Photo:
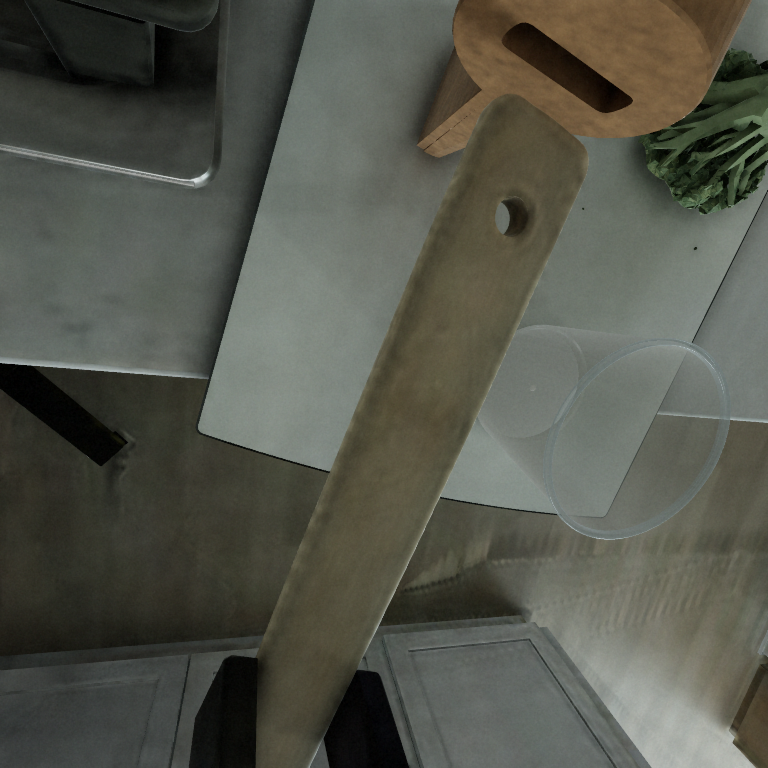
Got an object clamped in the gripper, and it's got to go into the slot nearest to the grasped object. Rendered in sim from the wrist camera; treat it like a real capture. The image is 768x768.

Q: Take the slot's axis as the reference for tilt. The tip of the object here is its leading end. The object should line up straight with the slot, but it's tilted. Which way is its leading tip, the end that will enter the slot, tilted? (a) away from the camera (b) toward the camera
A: a
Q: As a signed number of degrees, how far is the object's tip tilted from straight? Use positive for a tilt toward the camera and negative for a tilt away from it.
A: -4°
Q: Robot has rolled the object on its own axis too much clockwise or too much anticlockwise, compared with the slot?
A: clockwise
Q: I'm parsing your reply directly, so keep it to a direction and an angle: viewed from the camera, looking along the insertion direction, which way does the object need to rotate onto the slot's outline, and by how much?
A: counterclockwise 3°
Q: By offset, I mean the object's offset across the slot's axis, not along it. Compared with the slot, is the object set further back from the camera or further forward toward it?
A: Further forward
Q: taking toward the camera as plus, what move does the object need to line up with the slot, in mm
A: -1.8 mm
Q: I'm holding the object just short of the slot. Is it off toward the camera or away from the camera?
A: It's off toward the camera.
